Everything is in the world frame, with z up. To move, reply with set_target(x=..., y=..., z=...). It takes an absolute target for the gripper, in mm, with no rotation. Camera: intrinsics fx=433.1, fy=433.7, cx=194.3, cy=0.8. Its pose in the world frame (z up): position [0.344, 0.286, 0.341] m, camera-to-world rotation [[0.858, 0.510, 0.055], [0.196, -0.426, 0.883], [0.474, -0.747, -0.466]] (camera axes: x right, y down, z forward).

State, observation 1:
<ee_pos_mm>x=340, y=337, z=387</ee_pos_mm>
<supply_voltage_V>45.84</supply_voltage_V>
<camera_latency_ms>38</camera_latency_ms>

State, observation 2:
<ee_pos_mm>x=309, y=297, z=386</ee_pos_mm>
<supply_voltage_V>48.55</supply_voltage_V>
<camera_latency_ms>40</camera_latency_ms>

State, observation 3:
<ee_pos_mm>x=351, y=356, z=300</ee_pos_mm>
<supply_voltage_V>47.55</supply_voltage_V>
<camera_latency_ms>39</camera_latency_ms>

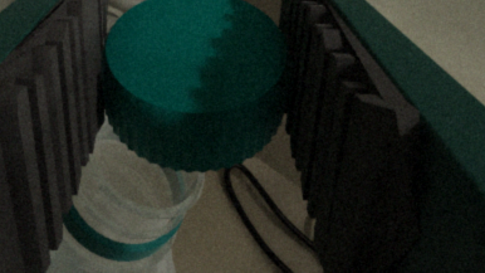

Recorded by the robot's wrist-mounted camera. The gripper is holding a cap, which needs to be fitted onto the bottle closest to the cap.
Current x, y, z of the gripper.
x=351, y=356, z=300
